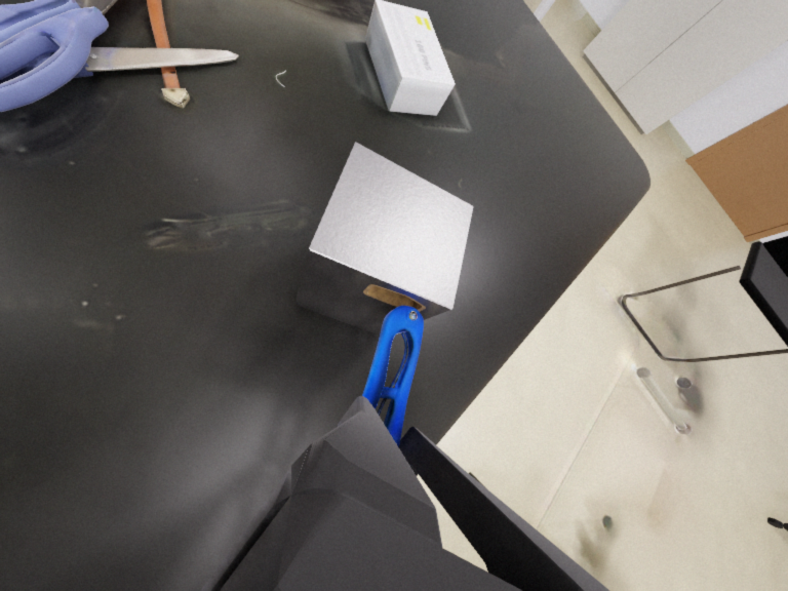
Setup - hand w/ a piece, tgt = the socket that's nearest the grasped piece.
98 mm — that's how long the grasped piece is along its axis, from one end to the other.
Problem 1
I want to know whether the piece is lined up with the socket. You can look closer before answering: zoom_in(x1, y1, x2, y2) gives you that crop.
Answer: zoom_in(300, 250, 520, 470)
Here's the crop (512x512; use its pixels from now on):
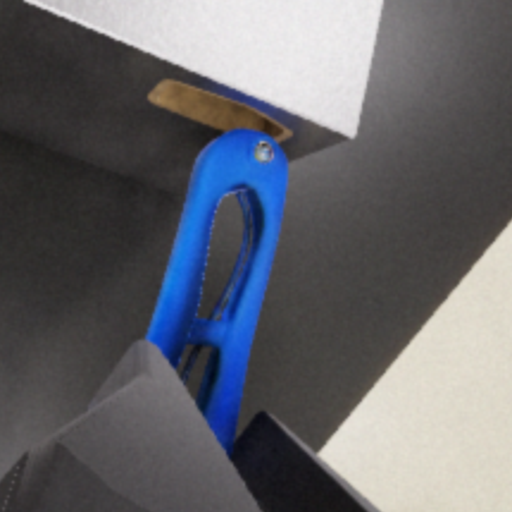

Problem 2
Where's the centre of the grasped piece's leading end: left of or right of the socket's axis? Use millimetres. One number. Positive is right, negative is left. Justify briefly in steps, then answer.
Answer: Leading end at [253, 133], socket at [222, 114]
Gap along the axis ≈ 1.3 mm
Pushed straight in, it lands at [254, 127]
Its miss has a component of 35.2 px right
Scale that way ≈ 5.17 px/mm
Offset = 35.2 / 5.17 = 6.8 mm
So: 6.8
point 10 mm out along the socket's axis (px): [208, 162]
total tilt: 2 deg
